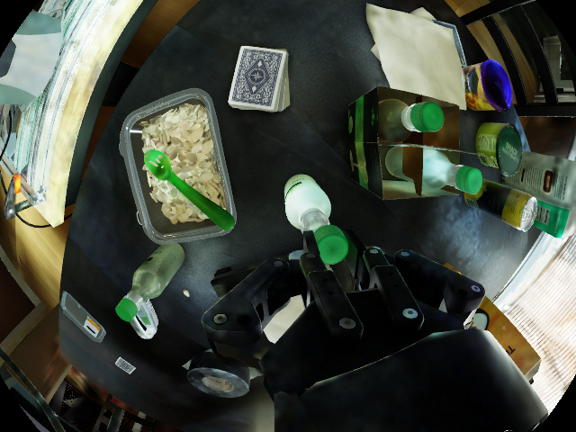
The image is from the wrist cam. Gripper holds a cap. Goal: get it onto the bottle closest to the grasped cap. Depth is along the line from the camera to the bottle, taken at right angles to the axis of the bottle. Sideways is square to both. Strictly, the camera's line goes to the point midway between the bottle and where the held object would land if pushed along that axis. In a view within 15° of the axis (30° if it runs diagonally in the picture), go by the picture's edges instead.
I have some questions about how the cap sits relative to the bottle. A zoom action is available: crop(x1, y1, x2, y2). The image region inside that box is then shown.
crop(270, 180, 370, 280)
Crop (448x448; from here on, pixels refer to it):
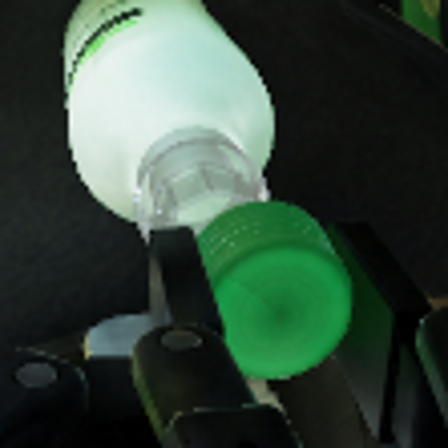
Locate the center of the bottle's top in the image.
(216, 242)
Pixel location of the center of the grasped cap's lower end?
(257, 265)
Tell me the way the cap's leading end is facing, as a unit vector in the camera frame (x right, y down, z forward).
[-0.04, -0.33, 0.94]
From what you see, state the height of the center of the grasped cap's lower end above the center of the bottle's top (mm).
4
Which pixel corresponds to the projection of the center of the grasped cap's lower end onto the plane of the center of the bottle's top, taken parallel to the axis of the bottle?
(252, 255)
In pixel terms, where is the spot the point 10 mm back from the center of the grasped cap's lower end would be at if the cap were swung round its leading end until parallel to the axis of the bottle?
(268, 291)
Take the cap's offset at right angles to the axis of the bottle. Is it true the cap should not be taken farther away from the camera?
Yes
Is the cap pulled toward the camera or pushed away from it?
pushed
